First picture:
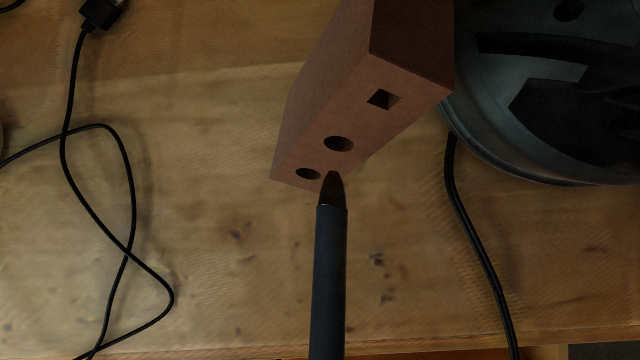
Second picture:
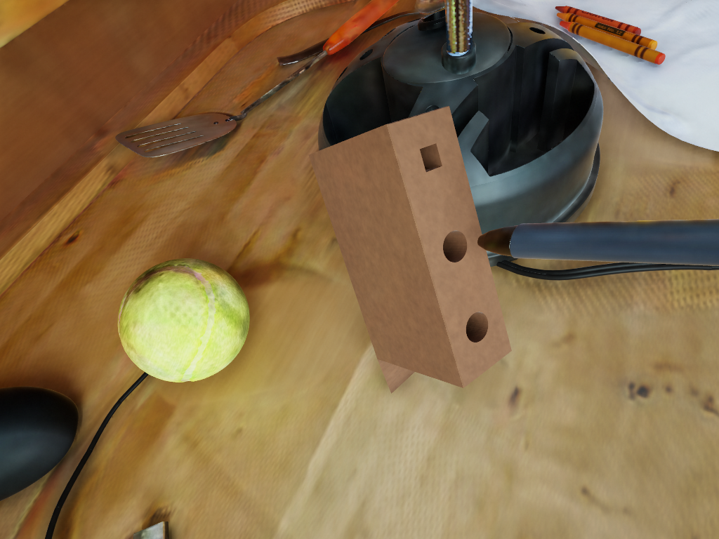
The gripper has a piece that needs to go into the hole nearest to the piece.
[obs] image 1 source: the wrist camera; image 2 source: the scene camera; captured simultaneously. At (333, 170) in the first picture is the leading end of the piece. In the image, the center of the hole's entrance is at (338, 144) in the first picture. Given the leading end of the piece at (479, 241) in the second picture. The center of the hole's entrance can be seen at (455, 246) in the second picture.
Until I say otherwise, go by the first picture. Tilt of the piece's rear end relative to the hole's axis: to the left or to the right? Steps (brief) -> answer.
Leading end at (333, 170)
50 mm back along its center line: (326, 336)
If it were straight, that would be at (309, 335)
The difference has a component of 17.9 px to the right
At about 3.62 px/mm, that's 17.9 / 3.62 = 4.9 mm
Its rear end leans asin(4.9 / 50) = 6° that way, so its leading end points to the left
Answer: Right
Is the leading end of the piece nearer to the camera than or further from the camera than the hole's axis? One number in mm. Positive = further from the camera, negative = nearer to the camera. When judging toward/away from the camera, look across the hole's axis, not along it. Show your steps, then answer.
The first picture: leading end at (333, 170), hole at (338, 144)
The second picture: leading end at (479, 241), hole at (455, 246)
Let g be the gap along the axis, d the offset away from the first picture's camera, and s the offset to the right in the first picture
s ≈ -0.5 mm
In the first picture it looks 8.9 mm out along the axis: 0.86 g + 0.52 d = 8.9
In the second picture it looks -1.5 mm across the axis (down is positive): 0.74 d - 0.67 s = -1.5
Solving: g = 11.8 mm, d = -2.5 mm
Answer: -2.5
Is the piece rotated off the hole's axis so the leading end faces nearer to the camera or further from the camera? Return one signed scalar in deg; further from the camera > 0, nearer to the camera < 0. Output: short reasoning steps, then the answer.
If it were straight, the piece would be seen about 63° from end-on
It's seen about 70° from end-on
Its rear end leans 70 - 63 = 7° further from the camera, so its leading end points nearer to the camera
Answer: -7
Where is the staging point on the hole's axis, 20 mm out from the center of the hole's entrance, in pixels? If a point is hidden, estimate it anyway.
(331, 196)
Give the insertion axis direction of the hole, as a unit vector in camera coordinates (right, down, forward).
[0.14, -0.89, 0.43]
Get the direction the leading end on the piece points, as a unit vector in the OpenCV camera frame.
[0.05, -0.95, 0.31]
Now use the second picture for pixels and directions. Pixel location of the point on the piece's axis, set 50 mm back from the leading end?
(684, 242)
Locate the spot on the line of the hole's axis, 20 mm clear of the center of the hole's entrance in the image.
(506, 245)
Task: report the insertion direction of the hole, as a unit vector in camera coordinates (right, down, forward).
[-0.55, -0.03, 0.83]
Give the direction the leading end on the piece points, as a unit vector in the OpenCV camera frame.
[-0.68, -0.05, 0.74]
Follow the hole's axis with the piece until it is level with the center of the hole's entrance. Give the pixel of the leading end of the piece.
(450, 241)
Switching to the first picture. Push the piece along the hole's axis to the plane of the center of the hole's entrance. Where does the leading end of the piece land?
(337, 140)
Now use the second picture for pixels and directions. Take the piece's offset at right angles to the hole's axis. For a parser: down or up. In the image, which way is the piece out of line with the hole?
up
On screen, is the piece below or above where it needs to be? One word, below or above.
above
